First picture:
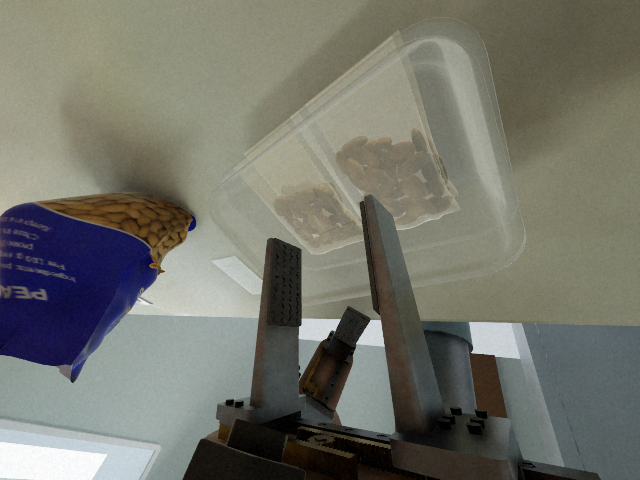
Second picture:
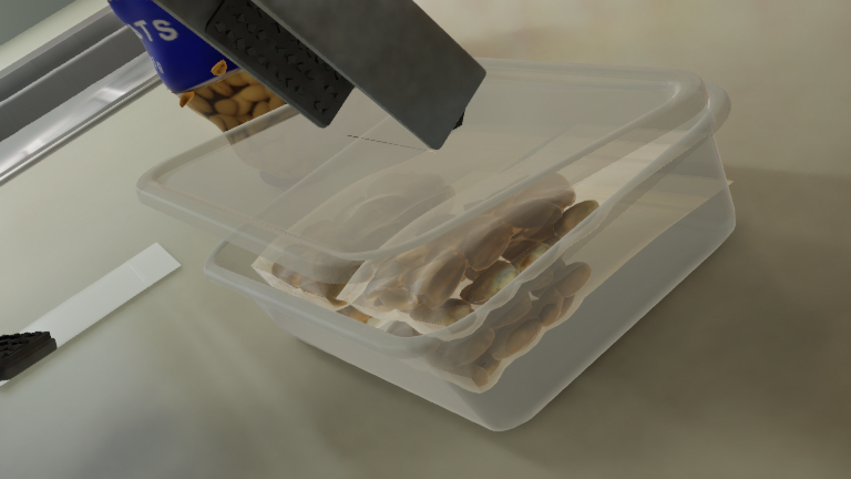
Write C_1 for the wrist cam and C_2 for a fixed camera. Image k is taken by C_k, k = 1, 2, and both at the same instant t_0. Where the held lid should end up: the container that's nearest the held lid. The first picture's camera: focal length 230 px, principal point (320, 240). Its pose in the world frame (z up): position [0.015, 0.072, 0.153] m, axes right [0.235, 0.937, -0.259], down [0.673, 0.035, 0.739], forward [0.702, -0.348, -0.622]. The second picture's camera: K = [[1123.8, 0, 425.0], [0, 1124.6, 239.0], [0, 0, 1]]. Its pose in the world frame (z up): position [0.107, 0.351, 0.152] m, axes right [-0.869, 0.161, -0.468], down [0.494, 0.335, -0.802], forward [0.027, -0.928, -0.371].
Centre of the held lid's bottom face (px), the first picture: (336, 226)
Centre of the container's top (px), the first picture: (343, 204)
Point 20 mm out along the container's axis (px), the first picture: (337, 226)
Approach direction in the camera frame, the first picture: [0.26, -0.74, 0.62]
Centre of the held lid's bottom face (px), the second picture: (389, 148)
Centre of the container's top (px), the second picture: (428, 186)
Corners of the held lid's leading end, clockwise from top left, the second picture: (119, 193), (403, 63), (748, 87), (364, 302)
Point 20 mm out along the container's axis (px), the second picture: (396, 130)
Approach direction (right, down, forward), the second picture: [0.47, 0.80, 0.37]
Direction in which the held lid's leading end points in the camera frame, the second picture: [0.29, 0.88, 0.36]
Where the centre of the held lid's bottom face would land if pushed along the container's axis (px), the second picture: (414, 191)
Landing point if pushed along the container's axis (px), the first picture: (341, 210)

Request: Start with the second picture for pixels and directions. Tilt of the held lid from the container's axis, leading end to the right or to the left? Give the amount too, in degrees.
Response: Left, 11 deg

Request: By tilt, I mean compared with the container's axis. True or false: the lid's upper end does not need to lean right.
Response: true

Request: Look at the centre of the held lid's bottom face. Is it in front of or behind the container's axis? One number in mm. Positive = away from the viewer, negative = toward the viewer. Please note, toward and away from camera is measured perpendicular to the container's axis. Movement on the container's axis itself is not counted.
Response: +2.1

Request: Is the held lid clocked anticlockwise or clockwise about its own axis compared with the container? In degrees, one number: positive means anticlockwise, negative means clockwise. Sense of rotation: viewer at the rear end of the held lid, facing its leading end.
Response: 0

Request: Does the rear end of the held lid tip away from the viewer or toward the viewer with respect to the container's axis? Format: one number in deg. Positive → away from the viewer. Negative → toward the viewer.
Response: 0

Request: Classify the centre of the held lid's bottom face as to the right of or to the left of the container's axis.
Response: Left

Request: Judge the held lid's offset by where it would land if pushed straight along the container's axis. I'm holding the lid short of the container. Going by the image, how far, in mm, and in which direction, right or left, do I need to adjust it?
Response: 4.3 mm, right

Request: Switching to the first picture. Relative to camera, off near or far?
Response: Far

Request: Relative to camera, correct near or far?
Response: Near
